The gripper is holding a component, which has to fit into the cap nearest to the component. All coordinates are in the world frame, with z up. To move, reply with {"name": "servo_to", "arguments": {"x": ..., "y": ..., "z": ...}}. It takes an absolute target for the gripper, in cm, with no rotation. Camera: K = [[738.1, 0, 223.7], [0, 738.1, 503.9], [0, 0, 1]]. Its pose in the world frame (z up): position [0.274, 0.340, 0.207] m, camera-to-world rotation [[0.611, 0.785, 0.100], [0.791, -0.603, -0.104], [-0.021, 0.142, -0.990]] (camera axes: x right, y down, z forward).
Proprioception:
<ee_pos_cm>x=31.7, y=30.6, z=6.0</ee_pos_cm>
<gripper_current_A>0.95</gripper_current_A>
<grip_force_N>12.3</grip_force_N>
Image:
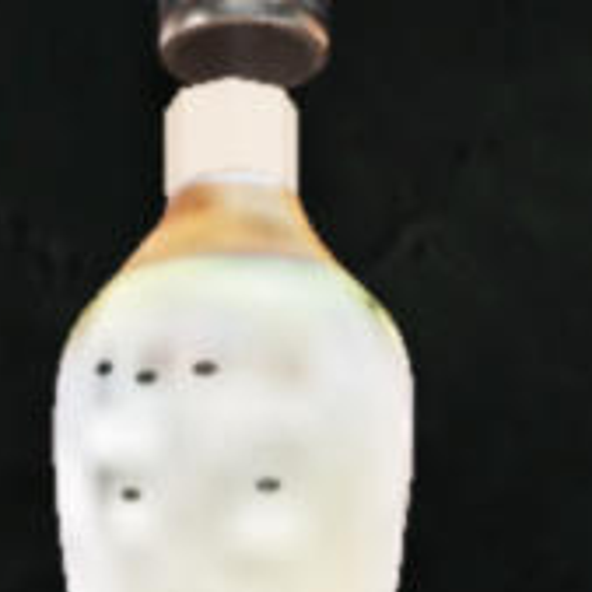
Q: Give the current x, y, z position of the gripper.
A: x=31.7, y=30.6, z=6.0
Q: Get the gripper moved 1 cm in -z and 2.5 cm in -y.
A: {"name": "servo_to", "arguments": {"x": 31.7, "y": 28.1, "z": 5.0}}
